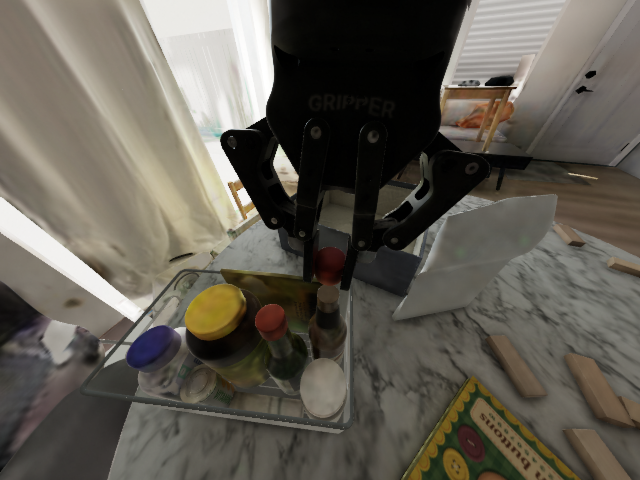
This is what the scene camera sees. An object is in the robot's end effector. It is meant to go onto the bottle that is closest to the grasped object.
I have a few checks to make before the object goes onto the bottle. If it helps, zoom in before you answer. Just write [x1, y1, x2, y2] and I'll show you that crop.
[280, 240, 380, 340]
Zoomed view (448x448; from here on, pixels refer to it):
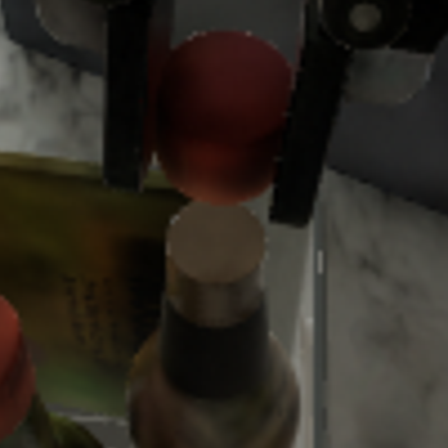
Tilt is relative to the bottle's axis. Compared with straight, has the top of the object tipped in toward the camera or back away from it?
It has tipped 7 degrees in toward the camera.
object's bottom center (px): (220, 144)
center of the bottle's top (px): (216, 238)
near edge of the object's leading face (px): (219, 206)
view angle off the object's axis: 32°
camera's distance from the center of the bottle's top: 18.5 cm
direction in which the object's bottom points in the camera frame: [-0.03, 0.66, 0.75]
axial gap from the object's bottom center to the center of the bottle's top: 31.8 mm
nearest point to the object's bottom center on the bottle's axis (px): (217, 144)
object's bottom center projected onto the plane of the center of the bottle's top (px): (219, 239)
